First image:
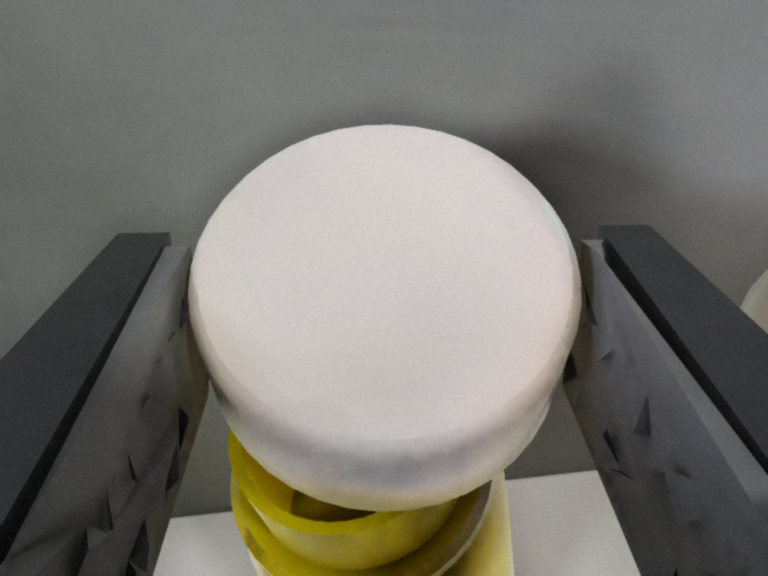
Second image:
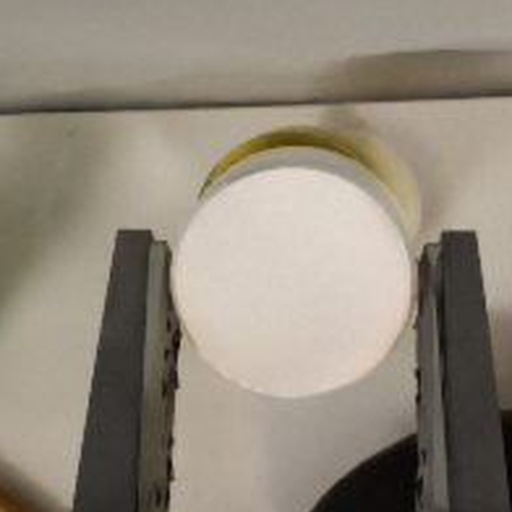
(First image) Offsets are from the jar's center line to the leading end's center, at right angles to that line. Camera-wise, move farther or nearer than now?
Farther
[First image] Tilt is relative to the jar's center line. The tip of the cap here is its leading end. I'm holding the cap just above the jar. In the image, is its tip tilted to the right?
No
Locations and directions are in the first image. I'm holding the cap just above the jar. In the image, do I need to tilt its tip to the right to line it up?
Yes
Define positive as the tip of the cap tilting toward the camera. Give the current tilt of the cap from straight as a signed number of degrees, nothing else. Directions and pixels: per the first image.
-9
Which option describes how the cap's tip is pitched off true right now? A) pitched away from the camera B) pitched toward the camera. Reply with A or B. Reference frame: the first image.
A
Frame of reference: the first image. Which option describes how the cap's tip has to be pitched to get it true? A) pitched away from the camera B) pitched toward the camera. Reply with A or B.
B
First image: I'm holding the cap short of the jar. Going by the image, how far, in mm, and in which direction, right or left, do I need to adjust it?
7 mm, left
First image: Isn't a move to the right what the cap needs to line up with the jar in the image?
No
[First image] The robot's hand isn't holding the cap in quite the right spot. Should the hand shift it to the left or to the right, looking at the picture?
It should shift it to the left.
